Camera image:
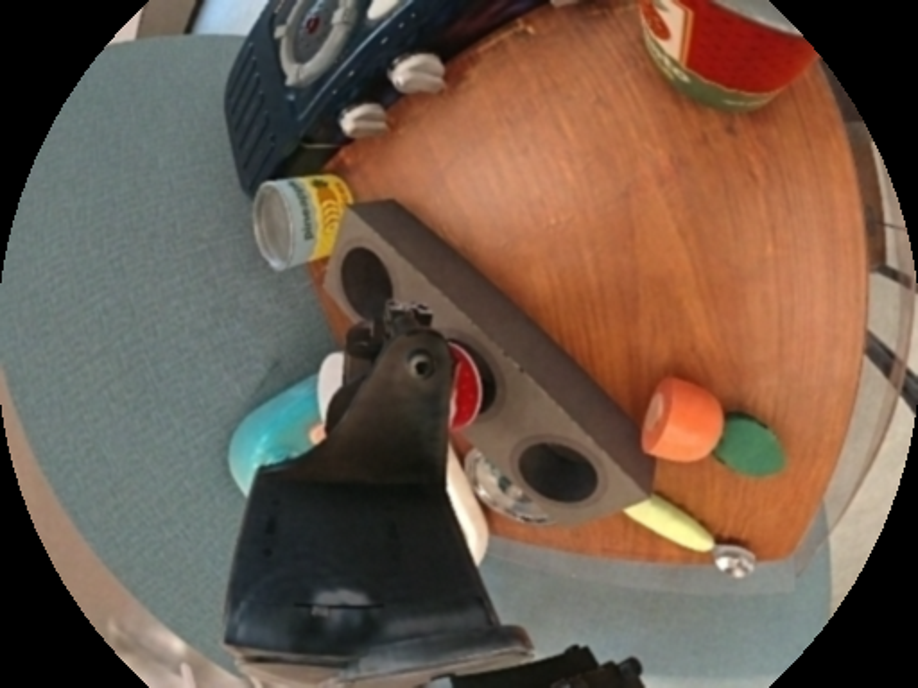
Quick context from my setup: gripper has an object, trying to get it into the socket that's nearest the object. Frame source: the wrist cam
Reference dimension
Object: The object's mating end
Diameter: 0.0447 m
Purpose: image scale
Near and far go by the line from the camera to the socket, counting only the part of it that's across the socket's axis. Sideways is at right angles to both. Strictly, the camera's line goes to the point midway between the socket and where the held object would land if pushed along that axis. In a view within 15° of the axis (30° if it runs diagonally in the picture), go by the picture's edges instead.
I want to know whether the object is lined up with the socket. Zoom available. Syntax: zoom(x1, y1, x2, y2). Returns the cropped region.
zoom(380, 270, 560, 450)
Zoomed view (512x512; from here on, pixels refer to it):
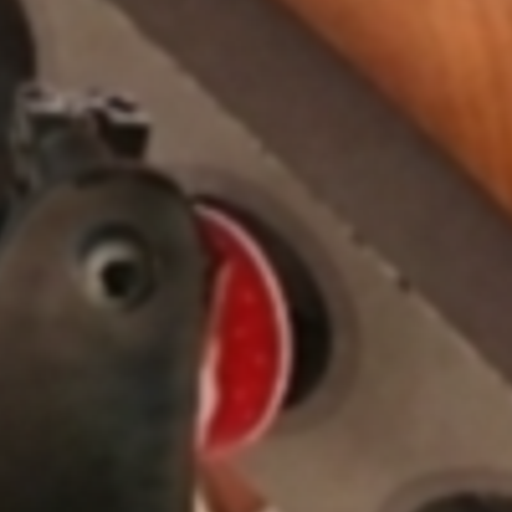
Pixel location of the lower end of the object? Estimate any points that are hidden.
(193, 329)
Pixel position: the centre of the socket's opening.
(219, 308)
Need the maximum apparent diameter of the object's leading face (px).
248
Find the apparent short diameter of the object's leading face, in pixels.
179
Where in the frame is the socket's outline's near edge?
(291, 246)
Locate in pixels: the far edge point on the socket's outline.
(160, 360)
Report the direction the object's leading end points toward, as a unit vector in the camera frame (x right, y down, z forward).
[0.65, -0.07, 0.75]
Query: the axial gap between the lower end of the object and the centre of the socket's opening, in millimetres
8.4
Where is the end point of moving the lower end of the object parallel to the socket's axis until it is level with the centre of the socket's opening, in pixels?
(219, 306)
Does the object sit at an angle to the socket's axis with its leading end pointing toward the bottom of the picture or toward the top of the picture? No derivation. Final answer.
Down
